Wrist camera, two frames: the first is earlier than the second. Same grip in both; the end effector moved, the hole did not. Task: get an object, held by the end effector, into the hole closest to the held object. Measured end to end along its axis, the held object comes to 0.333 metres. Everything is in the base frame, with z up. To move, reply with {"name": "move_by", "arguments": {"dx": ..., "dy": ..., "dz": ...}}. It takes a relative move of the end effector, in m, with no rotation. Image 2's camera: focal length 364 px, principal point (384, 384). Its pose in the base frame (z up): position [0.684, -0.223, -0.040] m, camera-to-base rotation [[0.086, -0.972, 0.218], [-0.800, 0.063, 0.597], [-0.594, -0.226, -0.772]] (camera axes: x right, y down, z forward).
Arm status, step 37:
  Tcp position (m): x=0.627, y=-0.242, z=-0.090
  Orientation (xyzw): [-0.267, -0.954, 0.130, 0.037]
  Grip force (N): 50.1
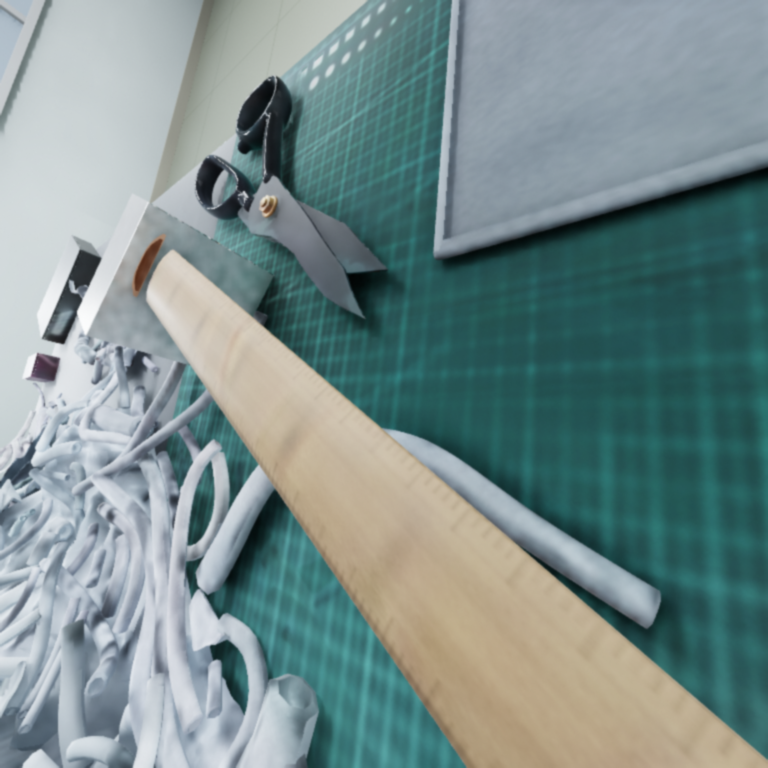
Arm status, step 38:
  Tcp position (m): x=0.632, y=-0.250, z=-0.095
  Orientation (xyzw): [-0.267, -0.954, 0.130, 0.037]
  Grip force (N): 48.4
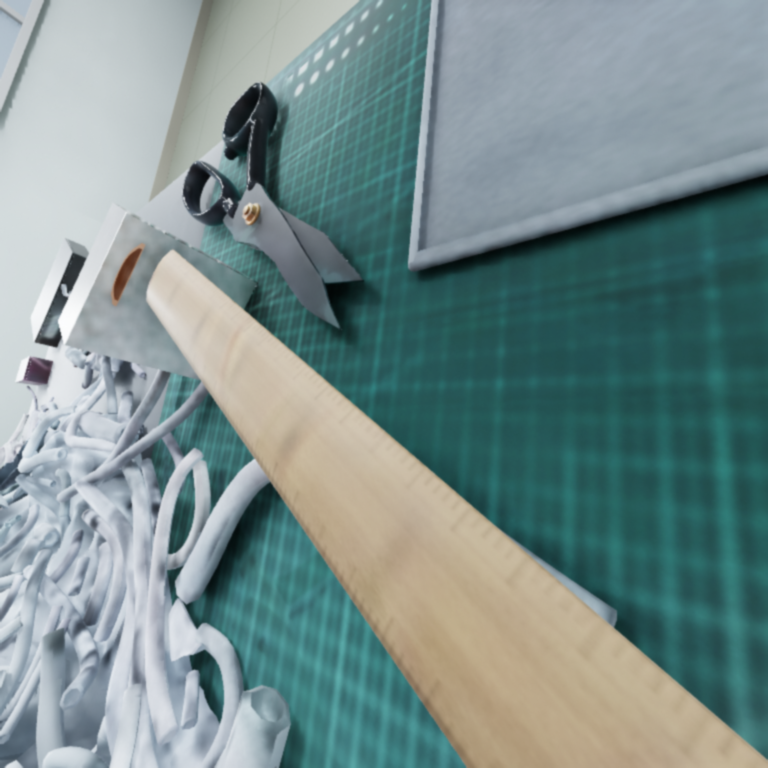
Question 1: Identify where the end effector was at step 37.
x=0.627, y=-0.242, z=-0.090
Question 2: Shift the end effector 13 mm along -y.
{"name": "move_by", "arguments": {"dx": 0.000, "dy": -0.013, "dz": 0.000}}
